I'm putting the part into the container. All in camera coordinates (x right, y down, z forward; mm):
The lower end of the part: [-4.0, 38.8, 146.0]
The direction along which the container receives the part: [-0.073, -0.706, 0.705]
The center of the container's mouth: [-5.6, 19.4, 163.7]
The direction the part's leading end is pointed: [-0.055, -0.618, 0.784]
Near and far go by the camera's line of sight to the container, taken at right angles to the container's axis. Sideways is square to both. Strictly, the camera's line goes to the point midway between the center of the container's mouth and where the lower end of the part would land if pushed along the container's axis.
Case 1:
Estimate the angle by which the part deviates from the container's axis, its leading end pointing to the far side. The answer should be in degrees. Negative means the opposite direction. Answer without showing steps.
+7
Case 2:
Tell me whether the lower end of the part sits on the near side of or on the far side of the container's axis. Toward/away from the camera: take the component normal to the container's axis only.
far side
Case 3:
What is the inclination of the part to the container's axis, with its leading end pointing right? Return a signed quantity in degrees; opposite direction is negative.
+1
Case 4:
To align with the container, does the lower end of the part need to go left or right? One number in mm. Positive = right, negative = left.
+0.3
